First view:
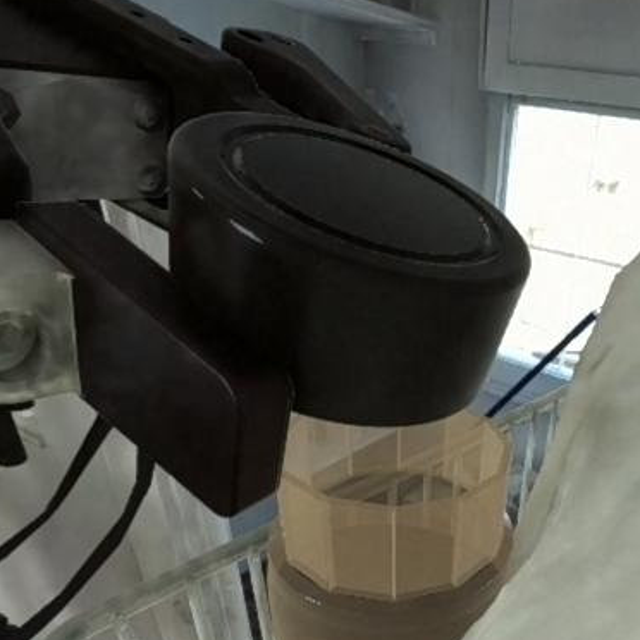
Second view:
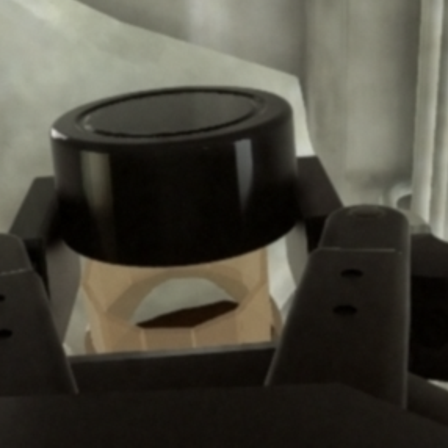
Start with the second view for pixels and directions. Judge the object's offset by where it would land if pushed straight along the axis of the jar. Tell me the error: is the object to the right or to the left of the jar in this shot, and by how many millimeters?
To the right, 1.9 millimeters
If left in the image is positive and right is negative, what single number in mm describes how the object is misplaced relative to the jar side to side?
-1.9 mm
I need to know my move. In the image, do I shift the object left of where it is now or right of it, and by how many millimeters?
Left of it, 1.9 mm
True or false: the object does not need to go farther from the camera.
False
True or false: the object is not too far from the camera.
True
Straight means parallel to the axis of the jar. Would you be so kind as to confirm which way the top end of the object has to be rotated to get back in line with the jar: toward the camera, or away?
Toward
